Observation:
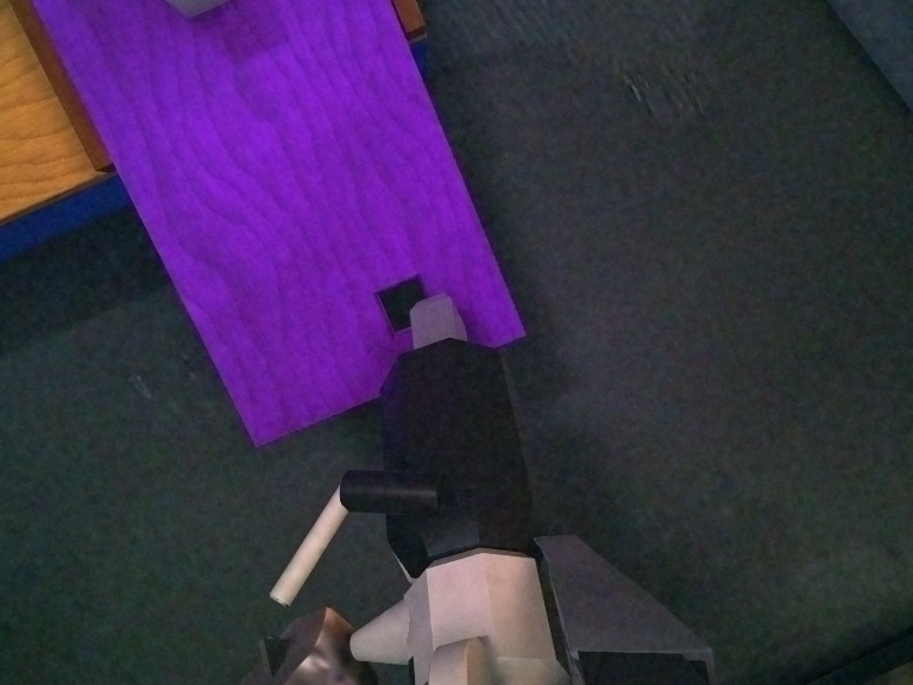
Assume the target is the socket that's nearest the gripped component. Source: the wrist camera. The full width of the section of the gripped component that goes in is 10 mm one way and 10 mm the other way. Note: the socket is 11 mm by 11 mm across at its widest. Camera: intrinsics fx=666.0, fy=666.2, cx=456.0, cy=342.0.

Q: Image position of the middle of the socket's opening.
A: [405, 307]

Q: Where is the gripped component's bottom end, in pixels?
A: [435, 307]

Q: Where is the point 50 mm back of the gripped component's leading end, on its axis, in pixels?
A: [463, 492]

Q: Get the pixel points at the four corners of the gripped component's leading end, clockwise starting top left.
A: [413, 301], [445, 289], [458, 312], [426, 324]

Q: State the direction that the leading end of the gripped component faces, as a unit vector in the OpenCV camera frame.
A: [-0.12, -0.71, 0.70]

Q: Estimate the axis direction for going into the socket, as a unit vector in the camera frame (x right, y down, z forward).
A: [-0.03, -0.18, 0.98]

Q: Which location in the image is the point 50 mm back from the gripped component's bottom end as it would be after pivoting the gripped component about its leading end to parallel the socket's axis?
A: [435, 347]

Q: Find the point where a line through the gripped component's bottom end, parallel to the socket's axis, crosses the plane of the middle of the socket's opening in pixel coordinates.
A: [435, 303]

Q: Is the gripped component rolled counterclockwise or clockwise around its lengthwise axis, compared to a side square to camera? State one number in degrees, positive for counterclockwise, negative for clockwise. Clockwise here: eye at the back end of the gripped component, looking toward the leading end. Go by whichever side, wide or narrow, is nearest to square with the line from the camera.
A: 15

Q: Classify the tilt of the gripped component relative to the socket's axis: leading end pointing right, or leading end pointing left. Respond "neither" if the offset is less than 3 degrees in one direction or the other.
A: Left

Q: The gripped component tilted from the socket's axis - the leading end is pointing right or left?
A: Left

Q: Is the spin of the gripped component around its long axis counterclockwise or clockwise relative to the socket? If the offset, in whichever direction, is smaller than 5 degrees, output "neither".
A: neither

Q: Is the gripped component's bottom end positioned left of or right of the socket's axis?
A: Right

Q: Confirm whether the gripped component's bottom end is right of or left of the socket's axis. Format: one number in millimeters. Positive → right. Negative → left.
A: 7.4

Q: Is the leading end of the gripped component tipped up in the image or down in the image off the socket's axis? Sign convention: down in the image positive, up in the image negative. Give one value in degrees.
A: -35

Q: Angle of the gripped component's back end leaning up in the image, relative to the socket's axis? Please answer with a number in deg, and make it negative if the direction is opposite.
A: -35

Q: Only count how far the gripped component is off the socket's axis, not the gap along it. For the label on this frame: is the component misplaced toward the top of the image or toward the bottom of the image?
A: Top
